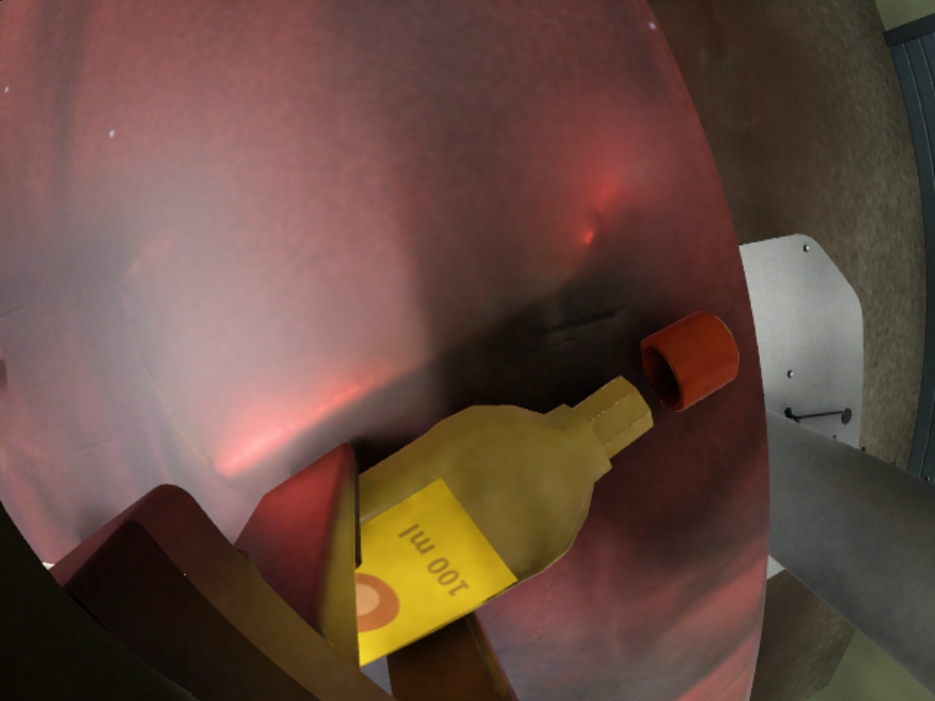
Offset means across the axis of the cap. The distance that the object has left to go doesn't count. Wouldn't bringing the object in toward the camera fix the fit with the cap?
Yes

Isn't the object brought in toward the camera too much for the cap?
No

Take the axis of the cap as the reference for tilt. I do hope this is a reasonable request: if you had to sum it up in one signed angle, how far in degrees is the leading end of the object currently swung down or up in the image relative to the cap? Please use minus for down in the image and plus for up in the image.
+8°

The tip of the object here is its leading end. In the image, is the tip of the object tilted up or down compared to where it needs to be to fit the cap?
up

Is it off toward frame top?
No

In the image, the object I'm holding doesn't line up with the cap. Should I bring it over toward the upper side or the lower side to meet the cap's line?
upper
